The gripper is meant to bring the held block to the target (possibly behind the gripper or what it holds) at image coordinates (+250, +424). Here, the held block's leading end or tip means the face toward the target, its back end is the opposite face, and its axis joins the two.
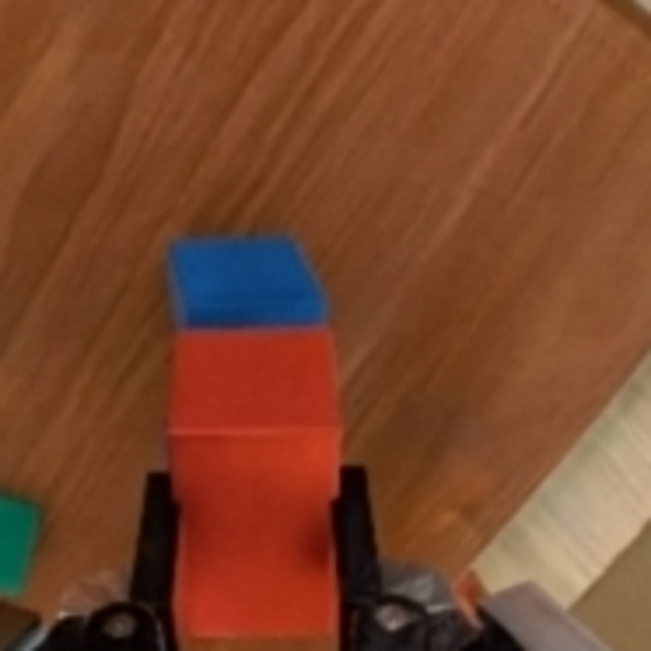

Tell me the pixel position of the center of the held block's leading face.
(256, 439)

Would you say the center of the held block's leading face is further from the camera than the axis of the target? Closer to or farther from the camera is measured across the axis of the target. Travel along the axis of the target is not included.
No

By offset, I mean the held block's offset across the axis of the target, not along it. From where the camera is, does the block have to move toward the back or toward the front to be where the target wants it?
back

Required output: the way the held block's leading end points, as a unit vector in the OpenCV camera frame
[0.03, -0.50, 0.86]

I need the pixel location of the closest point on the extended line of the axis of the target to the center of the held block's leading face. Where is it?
(258, 445)

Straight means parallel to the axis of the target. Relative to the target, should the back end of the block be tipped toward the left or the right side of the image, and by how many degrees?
Toward the right side, 13 degrees

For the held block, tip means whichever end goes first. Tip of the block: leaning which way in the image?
Right

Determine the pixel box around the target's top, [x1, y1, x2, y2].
[180, 300, 330, 530]

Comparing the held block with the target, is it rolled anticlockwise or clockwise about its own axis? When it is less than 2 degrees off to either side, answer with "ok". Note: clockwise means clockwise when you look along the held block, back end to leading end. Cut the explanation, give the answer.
Anticlockwise

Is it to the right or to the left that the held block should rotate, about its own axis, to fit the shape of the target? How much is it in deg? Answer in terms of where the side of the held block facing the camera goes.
6 degrees right

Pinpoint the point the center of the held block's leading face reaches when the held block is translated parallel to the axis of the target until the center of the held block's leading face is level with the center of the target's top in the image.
(249, 418)

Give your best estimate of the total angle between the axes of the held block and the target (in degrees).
13
